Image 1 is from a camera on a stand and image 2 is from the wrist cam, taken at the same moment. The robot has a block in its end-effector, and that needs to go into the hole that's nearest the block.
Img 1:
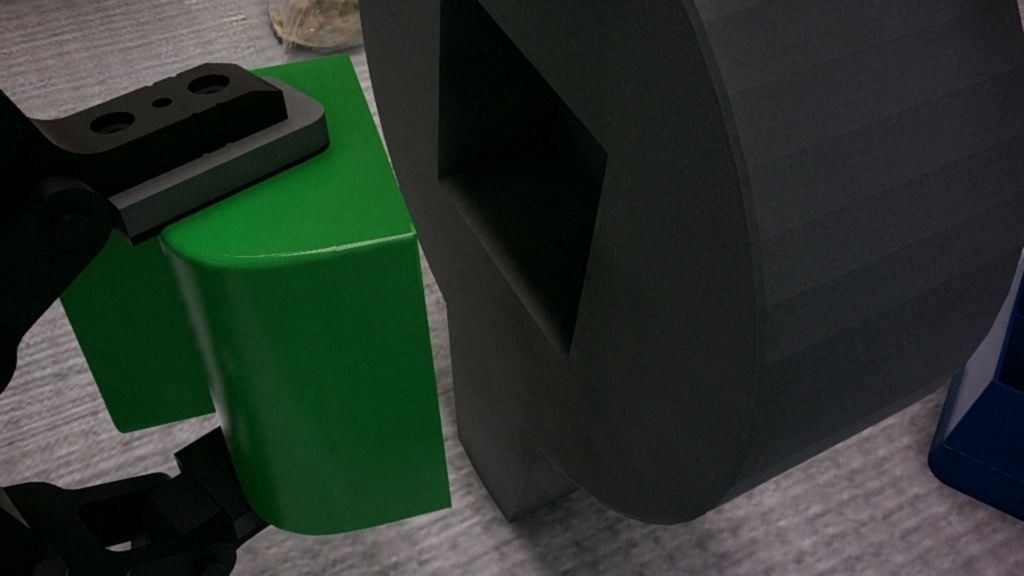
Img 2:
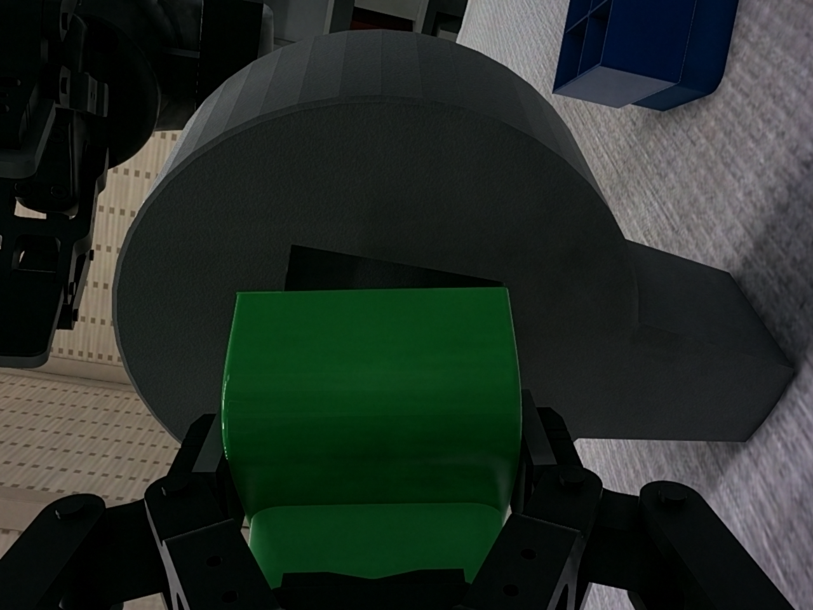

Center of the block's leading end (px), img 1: x=398, y=275
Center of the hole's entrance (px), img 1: x=506, y=170
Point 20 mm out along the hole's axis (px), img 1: x=422, y=198
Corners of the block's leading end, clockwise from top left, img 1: x=347, y=49, x=416, y=232, x=452, y=510, x=387, y=302
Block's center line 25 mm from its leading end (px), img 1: x=265, y=303
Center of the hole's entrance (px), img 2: x=378, y=347
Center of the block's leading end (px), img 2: x=376, y=370
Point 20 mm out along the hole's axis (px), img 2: x=377, y=390
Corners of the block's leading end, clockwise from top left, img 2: x=234, y=291, x=508, y=286, x=486, y=432, x=271, y=436
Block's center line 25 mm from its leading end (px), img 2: x=375, y=454
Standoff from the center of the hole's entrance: 34.7 mm
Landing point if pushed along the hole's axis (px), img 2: x=377, y=294
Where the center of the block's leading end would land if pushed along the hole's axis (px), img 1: x=556, y=217
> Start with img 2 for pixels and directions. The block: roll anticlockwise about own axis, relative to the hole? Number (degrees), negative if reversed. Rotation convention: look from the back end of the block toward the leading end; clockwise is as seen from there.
+13
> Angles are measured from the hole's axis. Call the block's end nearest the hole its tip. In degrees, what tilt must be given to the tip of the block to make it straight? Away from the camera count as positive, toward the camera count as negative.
+13°
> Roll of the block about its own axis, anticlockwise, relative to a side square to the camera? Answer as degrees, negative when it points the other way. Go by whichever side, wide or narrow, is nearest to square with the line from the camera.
+2
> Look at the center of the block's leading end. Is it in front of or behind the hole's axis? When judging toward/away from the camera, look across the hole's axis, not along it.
In front
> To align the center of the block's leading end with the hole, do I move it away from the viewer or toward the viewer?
Away
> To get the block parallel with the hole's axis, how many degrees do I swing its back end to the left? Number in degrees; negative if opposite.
0
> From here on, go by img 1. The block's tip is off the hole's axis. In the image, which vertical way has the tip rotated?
Down
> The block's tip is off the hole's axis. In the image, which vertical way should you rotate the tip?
Up
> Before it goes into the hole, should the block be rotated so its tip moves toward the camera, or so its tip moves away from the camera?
It should be rotated so its tip moves away from the camera.
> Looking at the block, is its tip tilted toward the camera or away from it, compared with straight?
toward
